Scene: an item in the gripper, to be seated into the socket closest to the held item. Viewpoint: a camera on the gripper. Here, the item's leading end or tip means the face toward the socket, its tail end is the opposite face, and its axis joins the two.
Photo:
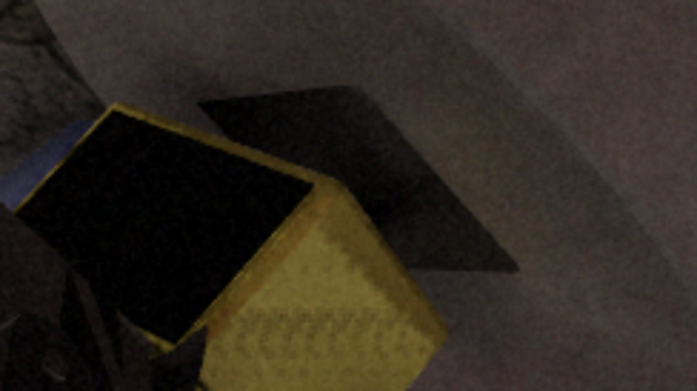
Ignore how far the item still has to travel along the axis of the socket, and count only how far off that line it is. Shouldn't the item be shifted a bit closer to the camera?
Yes

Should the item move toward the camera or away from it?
toward

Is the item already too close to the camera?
No

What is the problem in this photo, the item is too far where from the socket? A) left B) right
A
